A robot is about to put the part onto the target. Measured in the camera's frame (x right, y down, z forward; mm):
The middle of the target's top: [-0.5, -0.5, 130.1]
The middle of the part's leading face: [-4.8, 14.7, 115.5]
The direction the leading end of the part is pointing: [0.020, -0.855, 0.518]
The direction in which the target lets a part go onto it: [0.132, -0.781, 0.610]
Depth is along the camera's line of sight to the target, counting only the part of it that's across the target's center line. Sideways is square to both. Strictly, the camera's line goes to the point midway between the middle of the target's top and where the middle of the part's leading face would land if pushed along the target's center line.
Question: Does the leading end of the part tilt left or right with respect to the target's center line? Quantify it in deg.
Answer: 7.2° left
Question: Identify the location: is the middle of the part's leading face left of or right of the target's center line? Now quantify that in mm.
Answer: 1.6 mm left
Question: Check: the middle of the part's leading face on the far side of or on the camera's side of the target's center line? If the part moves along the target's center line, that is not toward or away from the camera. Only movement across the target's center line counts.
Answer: camera's side
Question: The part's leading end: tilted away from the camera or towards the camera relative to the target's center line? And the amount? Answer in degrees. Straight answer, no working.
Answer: 6.0° towards
